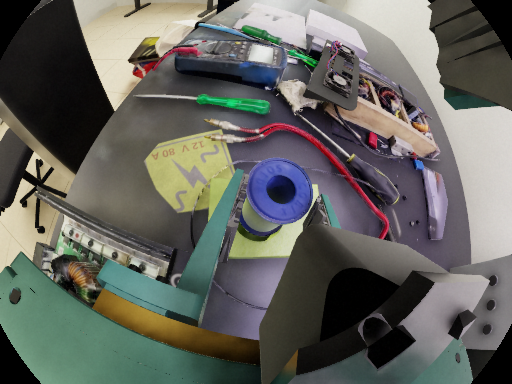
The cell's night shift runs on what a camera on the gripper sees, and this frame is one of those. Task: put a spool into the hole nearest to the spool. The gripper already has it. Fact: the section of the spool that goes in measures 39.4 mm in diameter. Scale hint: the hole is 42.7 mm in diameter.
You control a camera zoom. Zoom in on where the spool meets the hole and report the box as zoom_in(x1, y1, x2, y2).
zoom_in(220, 150, 340, 270)
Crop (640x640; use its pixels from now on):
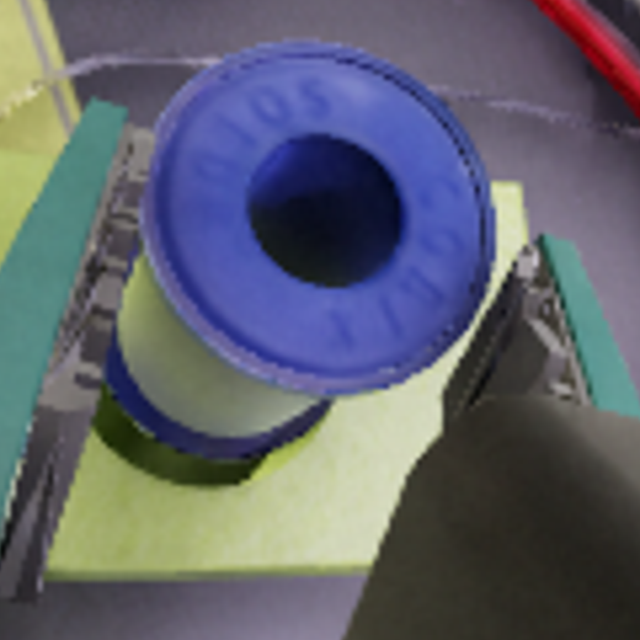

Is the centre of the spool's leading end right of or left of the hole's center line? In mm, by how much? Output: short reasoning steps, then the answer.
Leading end at (223, 331), hole at (206, 347)
Gap along the axis ≈ 1.3 mm
Pushed straight in, it lands at (221, 333)
Its miss has a component of 15.6 px right
Scale that way ≈ 6.47 px/mm
Offset = 15.6 / 6.47 = 2.4 mm
Answer: 2.4 mm right

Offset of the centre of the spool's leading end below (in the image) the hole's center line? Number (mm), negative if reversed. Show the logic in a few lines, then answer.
Leading end at (223, 331), hole at (206, 347)
Gap along the axis ≈ 1.3 mm
Pushed straight in, it lands at (221, 333)
Its miss has a component of 14.6 px up in the image
Scale that way ≈ 6.38 px/mm
Offset = 14.6 / 6.38 = 2.3 mm
Answer: -2.3
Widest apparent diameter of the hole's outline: 280 px
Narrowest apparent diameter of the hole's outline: 266 px
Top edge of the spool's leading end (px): (223, 208)
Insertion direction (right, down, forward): [-0.19, 0.35, 0.91]
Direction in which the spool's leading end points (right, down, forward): [-0.18, 0.33, 0.93]
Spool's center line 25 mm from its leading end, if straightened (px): (266, 281)
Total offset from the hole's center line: 3.3 mm
